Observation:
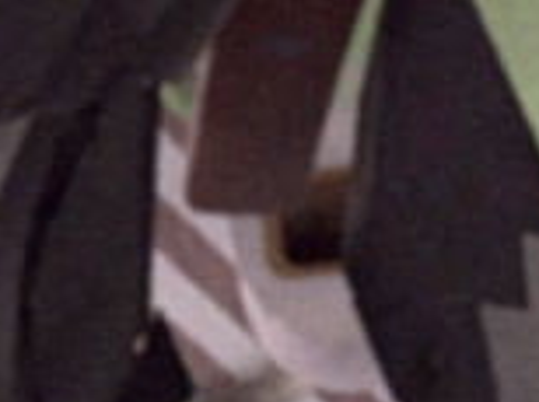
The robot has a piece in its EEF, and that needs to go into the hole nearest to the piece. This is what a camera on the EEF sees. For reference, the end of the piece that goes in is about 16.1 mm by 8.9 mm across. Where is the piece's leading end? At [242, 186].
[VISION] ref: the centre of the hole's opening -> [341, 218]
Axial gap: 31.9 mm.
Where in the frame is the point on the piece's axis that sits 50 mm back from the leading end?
[272, 45]
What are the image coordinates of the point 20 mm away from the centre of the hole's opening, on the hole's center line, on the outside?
[340, 174]
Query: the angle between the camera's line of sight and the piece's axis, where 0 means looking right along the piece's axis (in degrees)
16.2°
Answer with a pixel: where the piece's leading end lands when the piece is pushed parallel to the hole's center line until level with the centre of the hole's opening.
[256, 256]
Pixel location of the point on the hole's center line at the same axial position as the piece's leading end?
[340, 144]
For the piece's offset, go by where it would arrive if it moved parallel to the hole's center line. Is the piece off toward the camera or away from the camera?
toward the camera
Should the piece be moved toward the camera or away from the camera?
away from the camera
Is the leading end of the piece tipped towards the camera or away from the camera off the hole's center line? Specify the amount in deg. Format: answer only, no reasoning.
Away, 3.2°
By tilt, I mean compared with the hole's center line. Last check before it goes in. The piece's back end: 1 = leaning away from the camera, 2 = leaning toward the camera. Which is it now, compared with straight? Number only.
2
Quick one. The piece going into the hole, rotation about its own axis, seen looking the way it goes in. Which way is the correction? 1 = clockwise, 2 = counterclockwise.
2
